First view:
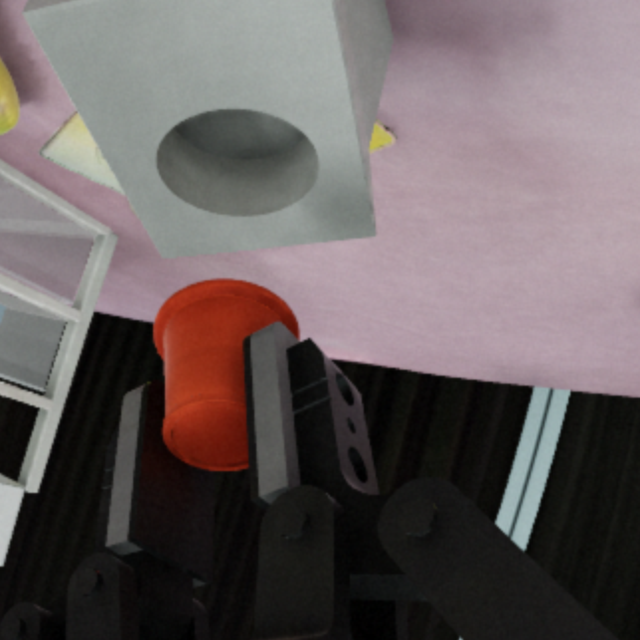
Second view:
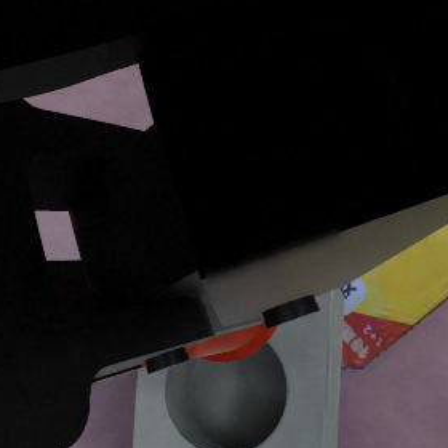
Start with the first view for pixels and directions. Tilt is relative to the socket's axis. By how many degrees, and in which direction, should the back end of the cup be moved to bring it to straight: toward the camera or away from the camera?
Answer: 19°, away from the camera
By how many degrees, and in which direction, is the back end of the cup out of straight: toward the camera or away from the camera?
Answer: 19°, toward the camera
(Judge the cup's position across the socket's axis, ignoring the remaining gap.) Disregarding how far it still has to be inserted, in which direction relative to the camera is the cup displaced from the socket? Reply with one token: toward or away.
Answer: away
